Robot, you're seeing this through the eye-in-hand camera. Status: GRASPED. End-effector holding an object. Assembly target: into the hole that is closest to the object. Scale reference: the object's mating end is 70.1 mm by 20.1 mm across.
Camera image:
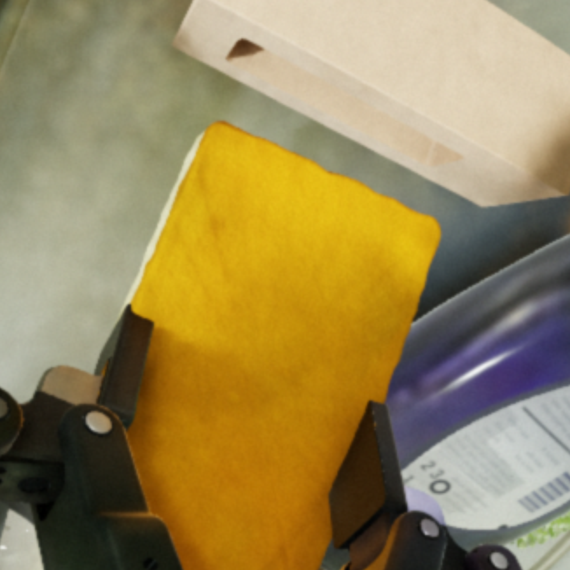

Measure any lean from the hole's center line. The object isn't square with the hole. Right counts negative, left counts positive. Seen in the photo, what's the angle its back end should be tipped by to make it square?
1.8°
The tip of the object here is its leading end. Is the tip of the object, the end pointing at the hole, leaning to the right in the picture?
No
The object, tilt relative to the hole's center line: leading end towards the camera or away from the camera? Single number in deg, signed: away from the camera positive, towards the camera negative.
0.8
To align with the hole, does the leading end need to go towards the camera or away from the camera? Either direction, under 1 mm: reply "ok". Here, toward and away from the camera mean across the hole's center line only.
Away
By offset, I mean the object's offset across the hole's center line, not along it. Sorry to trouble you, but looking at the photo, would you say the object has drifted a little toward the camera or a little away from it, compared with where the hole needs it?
toward
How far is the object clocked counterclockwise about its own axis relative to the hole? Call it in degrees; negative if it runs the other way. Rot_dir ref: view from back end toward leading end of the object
-1.8
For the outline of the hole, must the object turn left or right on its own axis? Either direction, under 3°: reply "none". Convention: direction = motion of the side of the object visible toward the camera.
none
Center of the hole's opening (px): (345, 108)
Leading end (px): (325, 174)
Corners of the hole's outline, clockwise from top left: (241, 36), (467, 157), (429, 167), (222, 59)
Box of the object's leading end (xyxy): [210, 117, 436, 222]
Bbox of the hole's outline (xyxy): [222, 36, 467, 167]
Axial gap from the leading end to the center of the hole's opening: 20.5 mm
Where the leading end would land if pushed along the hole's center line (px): (352, 107)
